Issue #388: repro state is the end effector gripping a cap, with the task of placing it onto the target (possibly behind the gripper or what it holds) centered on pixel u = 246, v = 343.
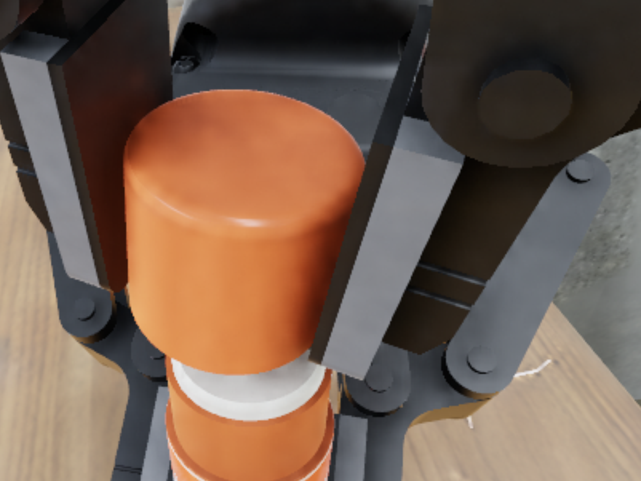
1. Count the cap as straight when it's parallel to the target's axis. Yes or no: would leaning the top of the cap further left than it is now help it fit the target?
yes
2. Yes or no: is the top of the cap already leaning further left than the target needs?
no
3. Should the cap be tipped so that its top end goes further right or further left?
left
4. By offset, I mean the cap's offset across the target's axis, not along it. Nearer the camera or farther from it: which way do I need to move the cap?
Nearer the camera.
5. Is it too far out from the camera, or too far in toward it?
Too far out from the camera, 1.0 mm.
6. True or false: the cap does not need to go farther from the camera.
True
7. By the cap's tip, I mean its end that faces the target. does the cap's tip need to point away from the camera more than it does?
no
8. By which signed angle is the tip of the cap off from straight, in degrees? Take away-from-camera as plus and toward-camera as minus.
+5°
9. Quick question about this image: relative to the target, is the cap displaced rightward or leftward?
It's displaced leftward.
